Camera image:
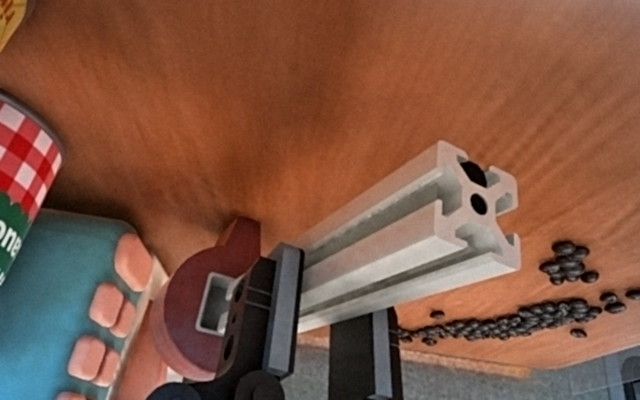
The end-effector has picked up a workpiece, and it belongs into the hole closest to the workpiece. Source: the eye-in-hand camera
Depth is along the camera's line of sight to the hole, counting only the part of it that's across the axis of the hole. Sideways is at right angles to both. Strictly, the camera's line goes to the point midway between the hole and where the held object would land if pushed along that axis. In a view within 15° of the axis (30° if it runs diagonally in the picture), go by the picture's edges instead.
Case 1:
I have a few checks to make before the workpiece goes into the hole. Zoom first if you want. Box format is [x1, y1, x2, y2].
[220, 190, 430, 400]
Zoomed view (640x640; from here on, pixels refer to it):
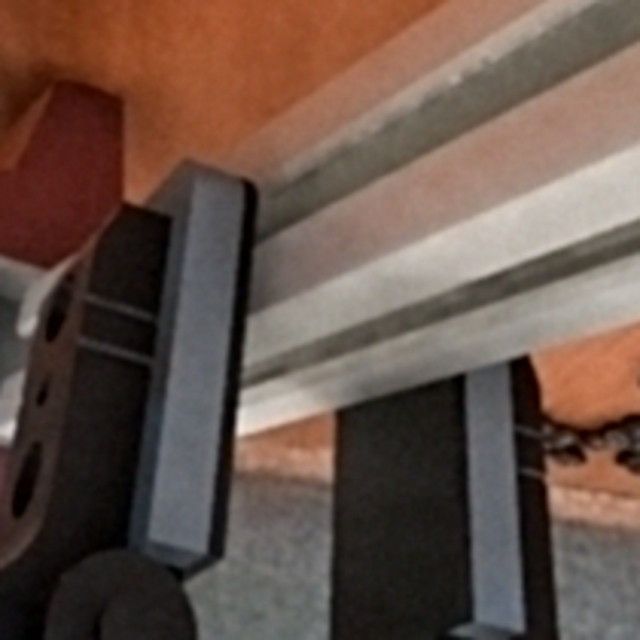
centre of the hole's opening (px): (32, 356)
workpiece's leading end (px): (81, 374)
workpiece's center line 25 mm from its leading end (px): (148, 343)
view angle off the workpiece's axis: 21.2°
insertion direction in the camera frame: [-0.48, 0.38, 0.79]
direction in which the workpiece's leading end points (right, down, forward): [-0.47, 0.36, 0.81]
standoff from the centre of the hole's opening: 0.5 cm
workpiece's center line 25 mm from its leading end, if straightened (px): (151, 338)
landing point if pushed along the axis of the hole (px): (70, 380)
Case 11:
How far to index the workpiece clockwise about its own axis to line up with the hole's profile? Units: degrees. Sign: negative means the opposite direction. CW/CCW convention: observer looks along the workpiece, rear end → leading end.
-1.2
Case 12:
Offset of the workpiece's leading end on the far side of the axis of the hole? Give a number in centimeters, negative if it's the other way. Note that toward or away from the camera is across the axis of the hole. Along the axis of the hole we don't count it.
0.3
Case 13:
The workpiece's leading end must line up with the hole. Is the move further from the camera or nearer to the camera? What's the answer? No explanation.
nearer
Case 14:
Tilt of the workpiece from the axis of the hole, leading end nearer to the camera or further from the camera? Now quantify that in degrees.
1.4° further
